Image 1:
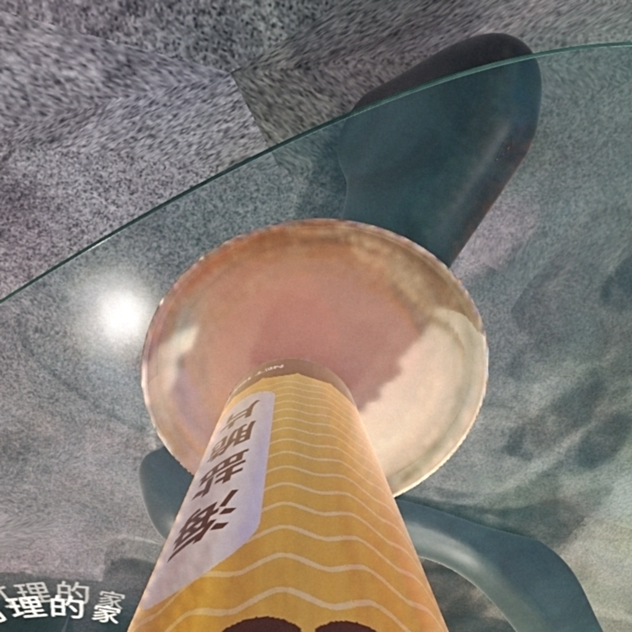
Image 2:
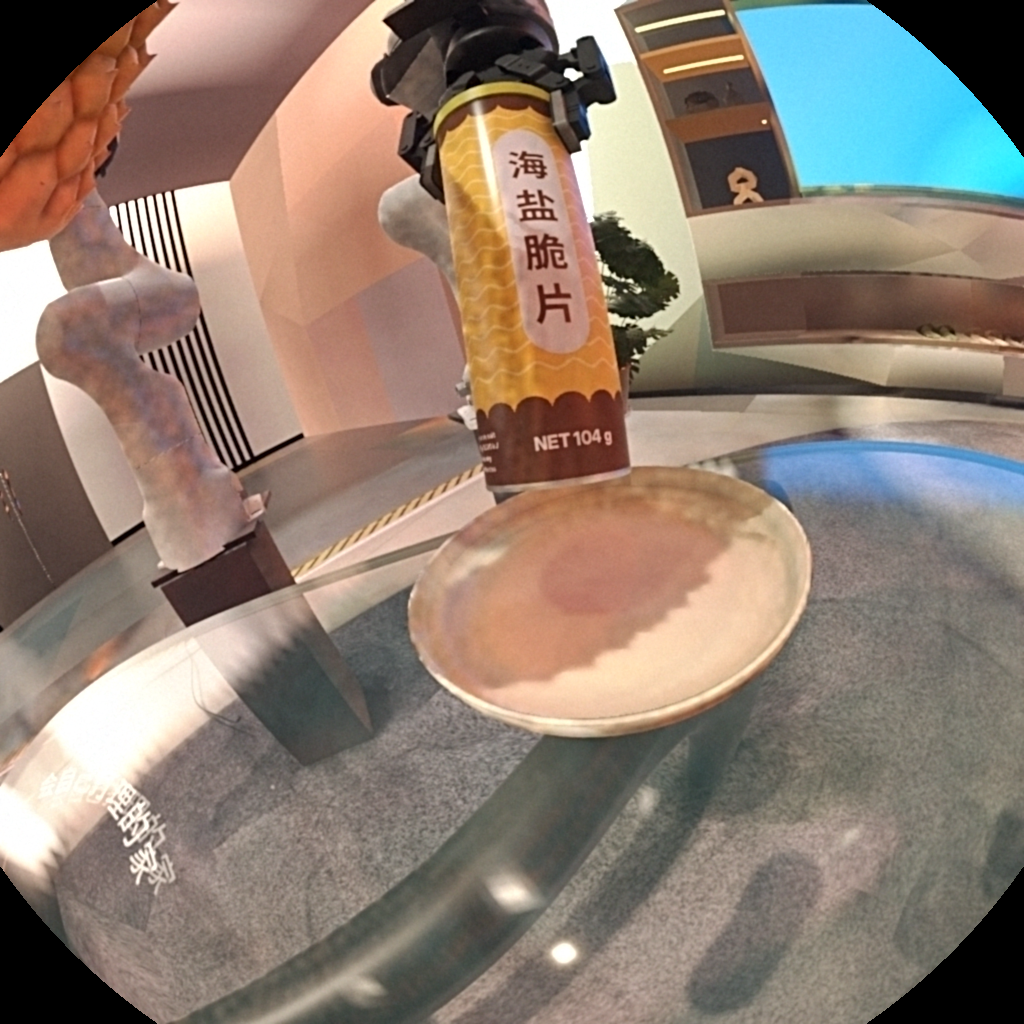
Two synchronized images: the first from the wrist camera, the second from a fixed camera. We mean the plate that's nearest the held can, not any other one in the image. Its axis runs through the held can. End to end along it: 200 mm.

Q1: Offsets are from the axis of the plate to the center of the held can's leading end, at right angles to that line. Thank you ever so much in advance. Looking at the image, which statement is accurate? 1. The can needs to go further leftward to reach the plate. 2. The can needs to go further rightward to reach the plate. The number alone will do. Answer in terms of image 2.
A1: 2
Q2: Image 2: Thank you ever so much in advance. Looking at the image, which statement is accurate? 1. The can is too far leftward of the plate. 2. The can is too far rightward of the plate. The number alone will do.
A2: 1
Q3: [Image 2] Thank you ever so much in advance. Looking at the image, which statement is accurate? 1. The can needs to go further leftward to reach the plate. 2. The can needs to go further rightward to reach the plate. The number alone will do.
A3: 2
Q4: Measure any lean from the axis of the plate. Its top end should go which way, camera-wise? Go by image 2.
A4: Toward the camera.
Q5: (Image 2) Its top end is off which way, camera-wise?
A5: Away from the camera.
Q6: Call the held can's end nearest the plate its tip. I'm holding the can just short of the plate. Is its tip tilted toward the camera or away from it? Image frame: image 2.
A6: Toward the camera.
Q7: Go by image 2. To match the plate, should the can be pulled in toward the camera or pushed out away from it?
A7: Pulled in
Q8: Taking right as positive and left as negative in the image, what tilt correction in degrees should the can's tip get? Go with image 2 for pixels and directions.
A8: 5°
